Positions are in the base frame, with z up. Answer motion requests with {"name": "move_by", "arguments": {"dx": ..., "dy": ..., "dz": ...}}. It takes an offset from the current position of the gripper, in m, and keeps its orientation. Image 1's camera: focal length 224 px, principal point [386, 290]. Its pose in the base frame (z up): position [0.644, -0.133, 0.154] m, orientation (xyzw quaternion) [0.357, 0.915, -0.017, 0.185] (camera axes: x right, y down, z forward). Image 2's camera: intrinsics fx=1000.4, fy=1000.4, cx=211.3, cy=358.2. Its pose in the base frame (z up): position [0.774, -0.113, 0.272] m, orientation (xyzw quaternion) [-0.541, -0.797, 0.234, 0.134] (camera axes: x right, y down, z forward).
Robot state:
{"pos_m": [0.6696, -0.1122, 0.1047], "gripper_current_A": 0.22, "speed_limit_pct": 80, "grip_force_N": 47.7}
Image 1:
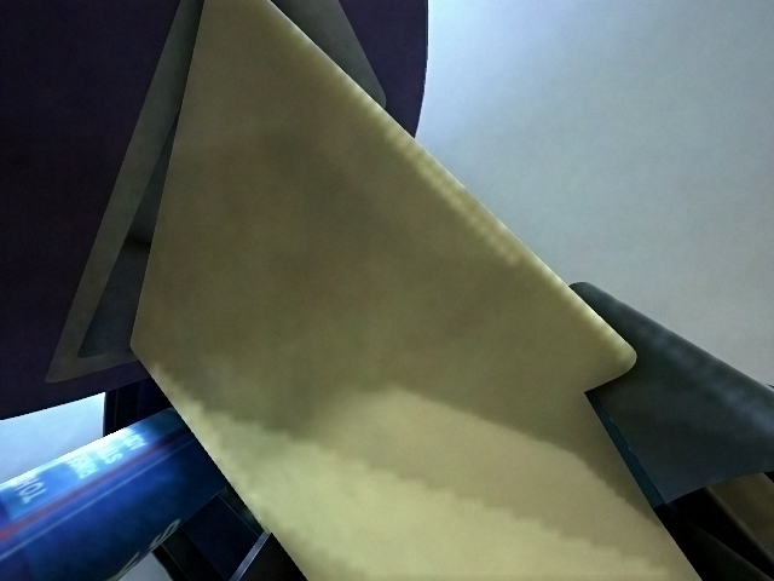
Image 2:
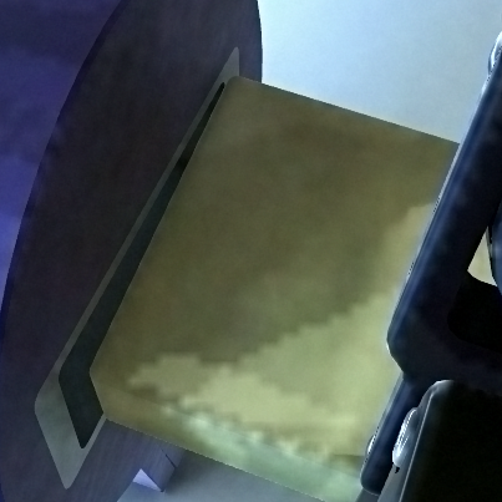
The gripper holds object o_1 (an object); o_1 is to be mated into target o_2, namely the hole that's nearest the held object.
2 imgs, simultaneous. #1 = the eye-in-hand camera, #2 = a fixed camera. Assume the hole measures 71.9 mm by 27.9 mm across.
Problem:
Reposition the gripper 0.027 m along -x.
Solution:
{"name": "move_by", "arguments": {"dx": -0.0270, "dy": 0.0000, "dz": 0.0000}}

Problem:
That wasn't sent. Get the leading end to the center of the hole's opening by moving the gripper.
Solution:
{"name": "move_by", "arguments": {"dx": 0.0034, "dy": -0.0009, "dz": -0.0014}}
